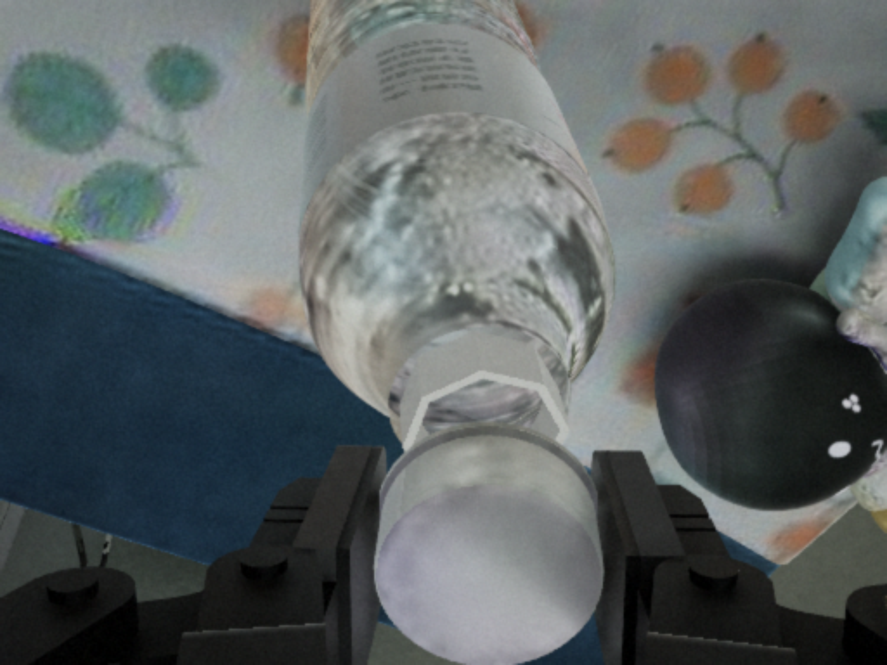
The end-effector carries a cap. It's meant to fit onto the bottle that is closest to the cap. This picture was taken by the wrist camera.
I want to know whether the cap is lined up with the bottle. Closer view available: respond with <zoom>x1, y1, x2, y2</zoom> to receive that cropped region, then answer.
<zoom>330, 245, 750, 665</zoom>
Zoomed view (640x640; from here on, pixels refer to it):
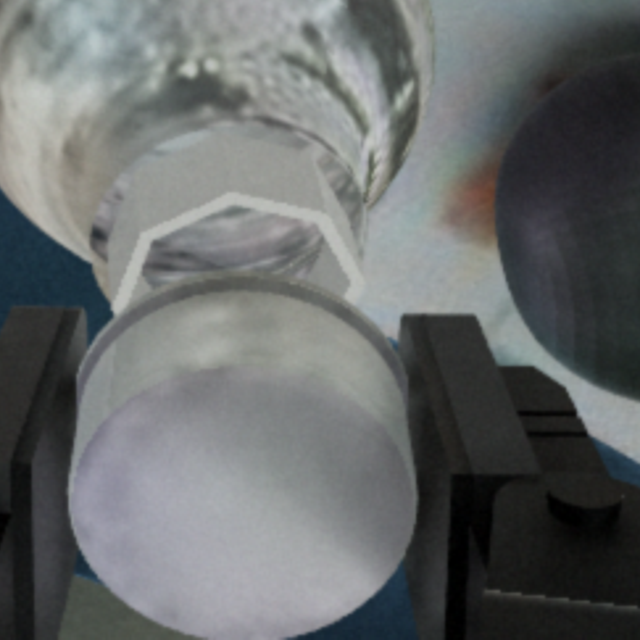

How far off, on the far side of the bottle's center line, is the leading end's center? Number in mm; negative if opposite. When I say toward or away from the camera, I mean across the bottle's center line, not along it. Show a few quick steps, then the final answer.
Leading end at (241, 416), bottle at (239, 295)
Gap along the axis ≈ 17.4 mm
Pushed straight on, it lands at (221, 296)
Its miss has a component of 2.2 px toward the camera
Scale that way ≈ 7.61 px/mm
Offset = 2.2 / 7.61 = 0.3 mm
Answer: -0.3

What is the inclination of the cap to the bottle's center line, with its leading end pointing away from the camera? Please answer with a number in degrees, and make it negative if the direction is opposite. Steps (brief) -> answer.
Leading end at (241, 416)
10 mm back along its center line: (241, 482)
If it were straight, that would be at (255, 495)
The difference has a component of 13.4 px toward the camera
At about 8.1 px/mm, that's 13.4 / 8.1 = 1.7 mm
Its rear end leans asin(1.7 / 10) = 10° that way, so its leading end points away from the camera
Answer: 10

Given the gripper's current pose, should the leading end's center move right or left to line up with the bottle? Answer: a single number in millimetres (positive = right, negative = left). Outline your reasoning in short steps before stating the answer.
Leading end at (241, 416), bottle at (239, 295)
Gap along the axis ≈ 17.4 mm
Pushed straight on, it lands at (221, 296)
Its miss has a component of 17.5 px left
Scale that way ≈ 9.87 px/mm
Offset = 17.5 / 9.87 = 1.8 mm
Answer: 1.8

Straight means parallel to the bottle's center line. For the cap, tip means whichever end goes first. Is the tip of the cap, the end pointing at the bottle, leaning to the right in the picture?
Yes

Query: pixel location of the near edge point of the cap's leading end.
(218, 268)

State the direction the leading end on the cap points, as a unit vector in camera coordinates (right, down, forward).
[0.04, -0.42, 0.90]

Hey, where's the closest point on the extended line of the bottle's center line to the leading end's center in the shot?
(261, 415)

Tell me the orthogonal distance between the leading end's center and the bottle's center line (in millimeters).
1.8 mm
